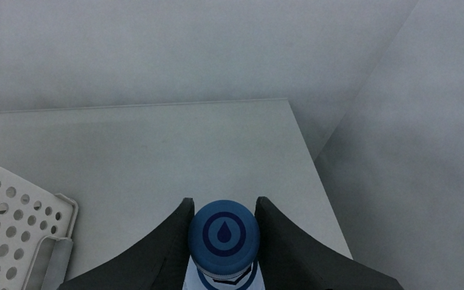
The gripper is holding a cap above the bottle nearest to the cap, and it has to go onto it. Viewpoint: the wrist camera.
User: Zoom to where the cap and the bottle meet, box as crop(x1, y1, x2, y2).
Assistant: crop(180, 160, 310, 290)
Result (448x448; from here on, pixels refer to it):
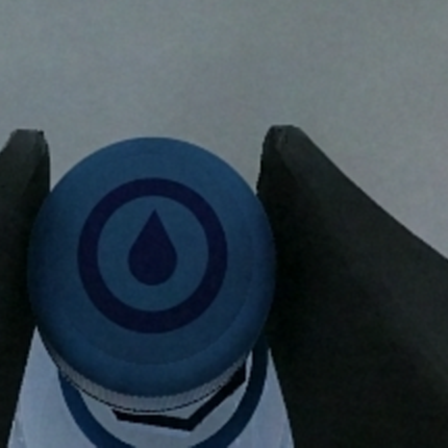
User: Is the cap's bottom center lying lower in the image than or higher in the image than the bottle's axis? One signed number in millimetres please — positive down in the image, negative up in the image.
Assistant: -4
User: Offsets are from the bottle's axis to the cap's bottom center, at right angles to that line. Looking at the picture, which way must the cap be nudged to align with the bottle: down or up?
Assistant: Down
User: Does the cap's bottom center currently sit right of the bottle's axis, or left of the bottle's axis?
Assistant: left
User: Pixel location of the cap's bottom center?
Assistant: [150, 279]
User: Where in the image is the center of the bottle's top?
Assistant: [165, 328]
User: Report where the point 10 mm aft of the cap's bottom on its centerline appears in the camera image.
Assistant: [152, 258]
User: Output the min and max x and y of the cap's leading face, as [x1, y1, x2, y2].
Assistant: [33, 167, 265, 415]
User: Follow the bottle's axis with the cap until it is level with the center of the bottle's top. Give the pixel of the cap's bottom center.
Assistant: [148, 298]
